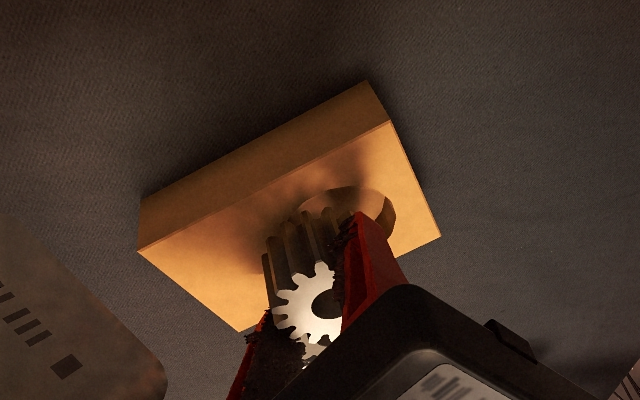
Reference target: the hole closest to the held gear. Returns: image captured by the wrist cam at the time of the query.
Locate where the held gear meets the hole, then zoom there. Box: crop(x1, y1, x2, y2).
crop(190, 70, 490, 370)
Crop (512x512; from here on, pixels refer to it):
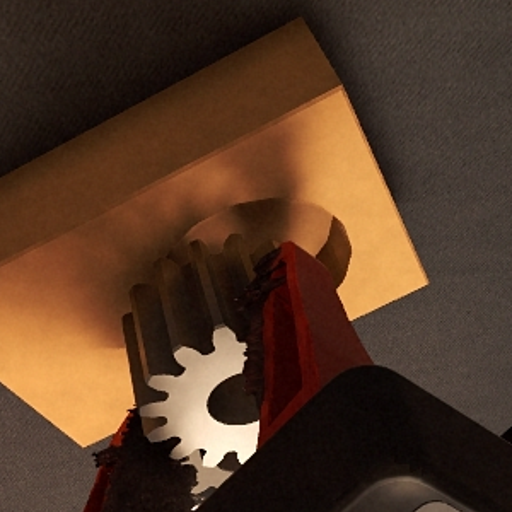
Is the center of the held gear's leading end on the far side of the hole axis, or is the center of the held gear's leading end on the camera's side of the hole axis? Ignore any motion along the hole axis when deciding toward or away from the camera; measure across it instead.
Far side
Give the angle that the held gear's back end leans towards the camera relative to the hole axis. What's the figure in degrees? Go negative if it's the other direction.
+4.9
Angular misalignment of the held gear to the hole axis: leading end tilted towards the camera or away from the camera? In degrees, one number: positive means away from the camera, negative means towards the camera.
+4.9
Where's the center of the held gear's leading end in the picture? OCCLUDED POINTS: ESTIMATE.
(218, 309)
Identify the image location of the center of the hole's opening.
(256, 274)
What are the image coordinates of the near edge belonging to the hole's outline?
(236, 204)
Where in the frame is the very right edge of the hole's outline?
(351, 243)
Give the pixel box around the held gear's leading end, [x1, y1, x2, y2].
[121, 233, 310, 376]
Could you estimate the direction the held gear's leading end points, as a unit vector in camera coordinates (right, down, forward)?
[-0.21, -0.59, 0.78]
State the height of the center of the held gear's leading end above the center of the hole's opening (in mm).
4.4
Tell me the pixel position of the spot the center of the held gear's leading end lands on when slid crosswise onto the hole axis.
(261, 288)
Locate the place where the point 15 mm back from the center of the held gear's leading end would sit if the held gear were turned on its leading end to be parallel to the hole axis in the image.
(234, 363)
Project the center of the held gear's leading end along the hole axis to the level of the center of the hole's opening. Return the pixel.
(214, 295)
